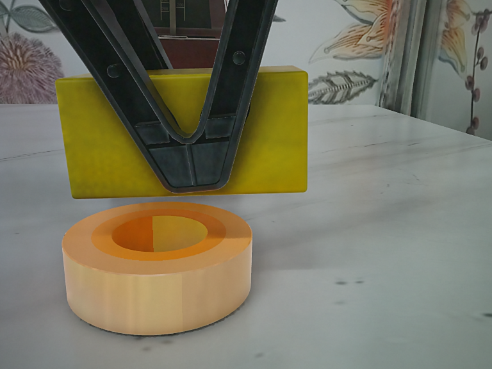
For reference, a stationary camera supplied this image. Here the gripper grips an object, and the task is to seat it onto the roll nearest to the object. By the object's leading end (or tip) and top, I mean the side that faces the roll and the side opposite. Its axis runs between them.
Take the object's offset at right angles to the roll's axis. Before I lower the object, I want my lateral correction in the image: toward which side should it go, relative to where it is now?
The left.
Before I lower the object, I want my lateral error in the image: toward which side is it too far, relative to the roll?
The right.
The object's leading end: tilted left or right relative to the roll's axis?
right
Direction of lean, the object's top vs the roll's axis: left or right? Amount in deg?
3 deg left
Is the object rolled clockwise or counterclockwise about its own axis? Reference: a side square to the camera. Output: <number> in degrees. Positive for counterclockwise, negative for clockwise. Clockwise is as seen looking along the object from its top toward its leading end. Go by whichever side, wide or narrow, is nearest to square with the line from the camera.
-7
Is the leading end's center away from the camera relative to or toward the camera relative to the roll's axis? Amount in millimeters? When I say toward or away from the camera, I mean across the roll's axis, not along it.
0.8 mm away
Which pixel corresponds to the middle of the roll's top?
(160, 231)
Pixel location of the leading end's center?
(195, 179)
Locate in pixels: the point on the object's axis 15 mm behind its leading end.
(191, 125)
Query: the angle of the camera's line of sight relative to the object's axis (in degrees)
74
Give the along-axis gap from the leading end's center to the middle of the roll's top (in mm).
14.5
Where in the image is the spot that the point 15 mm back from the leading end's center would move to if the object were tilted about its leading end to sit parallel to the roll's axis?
(195, 125)
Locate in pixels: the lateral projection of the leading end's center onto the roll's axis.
(158, 181)
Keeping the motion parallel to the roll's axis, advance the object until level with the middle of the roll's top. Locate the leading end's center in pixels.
(195, 229)
